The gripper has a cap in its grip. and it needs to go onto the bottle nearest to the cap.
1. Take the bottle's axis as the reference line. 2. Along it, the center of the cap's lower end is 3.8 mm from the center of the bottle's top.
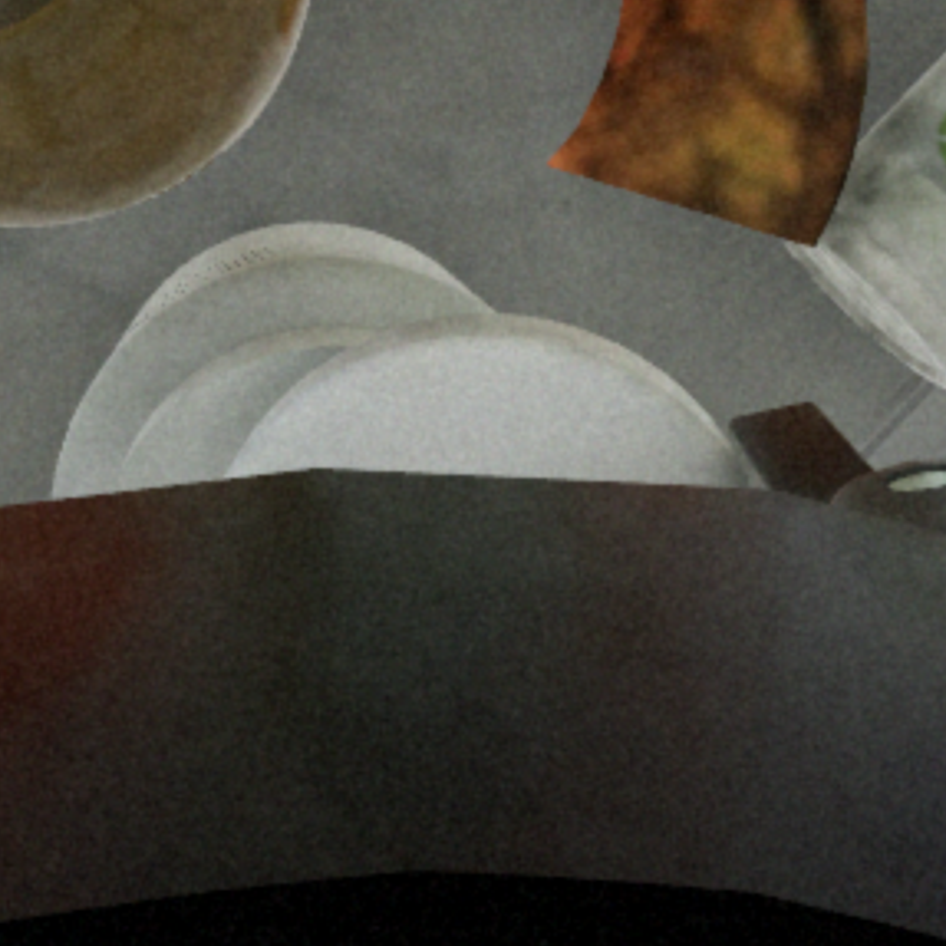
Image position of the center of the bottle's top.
[336, 587]
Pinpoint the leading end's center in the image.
[487, 595]
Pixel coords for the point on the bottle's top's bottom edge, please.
[339, 820]
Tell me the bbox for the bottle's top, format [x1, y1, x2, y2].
[91, 348, 576, 818]
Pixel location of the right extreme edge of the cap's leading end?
[771, 595]
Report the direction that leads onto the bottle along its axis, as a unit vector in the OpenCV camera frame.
[-0.11, -0.17, 0.98]
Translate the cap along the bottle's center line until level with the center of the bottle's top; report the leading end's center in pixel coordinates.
[482, 585]
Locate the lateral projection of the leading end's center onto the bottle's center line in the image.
[337, 597]
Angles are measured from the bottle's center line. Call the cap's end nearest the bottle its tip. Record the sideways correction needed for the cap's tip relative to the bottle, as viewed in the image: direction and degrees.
Left, 6°
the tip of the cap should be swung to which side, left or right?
left
